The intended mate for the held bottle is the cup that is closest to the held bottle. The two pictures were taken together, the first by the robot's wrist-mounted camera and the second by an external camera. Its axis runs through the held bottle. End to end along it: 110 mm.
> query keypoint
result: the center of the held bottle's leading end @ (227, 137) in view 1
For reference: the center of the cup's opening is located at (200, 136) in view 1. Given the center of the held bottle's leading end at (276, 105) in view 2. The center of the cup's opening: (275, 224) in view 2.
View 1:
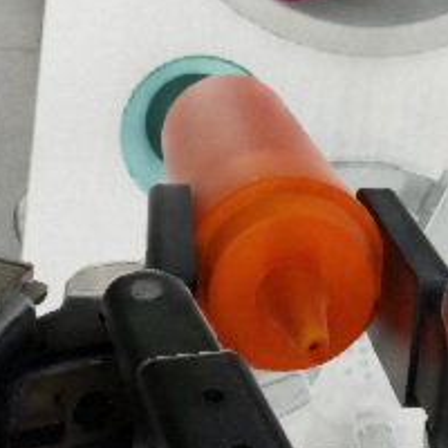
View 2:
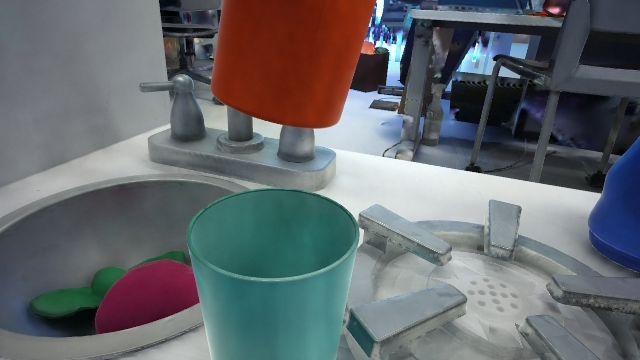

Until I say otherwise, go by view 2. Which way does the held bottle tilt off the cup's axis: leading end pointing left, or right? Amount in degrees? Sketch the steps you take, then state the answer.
Leading end at (276, 105)
20 mm back along its center line: (294, 25)
If it were straight, that would be at (276, 22)
The difference has a component of 18.3 px right
At about 4.23 px/mm, that's 18.3 / 4.23 = 4.3 mm
Its rear end leans asin(4.3 / 20) = 12° that way, so its leading end points left
So: 12° left

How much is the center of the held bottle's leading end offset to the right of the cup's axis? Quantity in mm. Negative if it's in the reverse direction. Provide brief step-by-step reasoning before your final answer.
Leading end at (276, 105), cup at (275, 224)
Gap along the axis ≈ 32.2 mm
Pushed straight in, it lands at (276, 213)
Its miss has a component of 0.9 px right
Scale that way ≈ 3.5 px/mm
Offset = 0.9 / 3.5 = 0.3 mm
So: 0.3

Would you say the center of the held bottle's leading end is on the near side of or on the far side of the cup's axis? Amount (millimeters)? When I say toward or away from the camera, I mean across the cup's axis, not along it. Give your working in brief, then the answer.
Leading end at (276, 105), cup at (275, 224)
Gap along the axis ≈ 32.2 mm
Pushed straight in, it lands at (276, 213)
Its miss has a component of 11.6 px to the far side
Scale that way ≈ 1.8 px/mm
Offset = 11.6 / 1.8 = 6.4 mm
So: 6.4 mm to the far side
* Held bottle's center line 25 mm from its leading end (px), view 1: (239, 167)
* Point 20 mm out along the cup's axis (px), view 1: (202, 141)
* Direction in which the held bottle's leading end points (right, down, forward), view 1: [-0.05, -0.23, 0.97]
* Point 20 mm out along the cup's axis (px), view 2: (275, 158)
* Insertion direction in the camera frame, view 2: [-0.05, 0.90, 0.42]
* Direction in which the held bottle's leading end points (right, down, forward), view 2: [-0.26, 0.88, 0.40]
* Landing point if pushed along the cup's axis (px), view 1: (221, 129)

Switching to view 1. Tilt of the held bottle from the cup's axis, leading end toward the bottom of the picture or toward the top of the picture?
Up
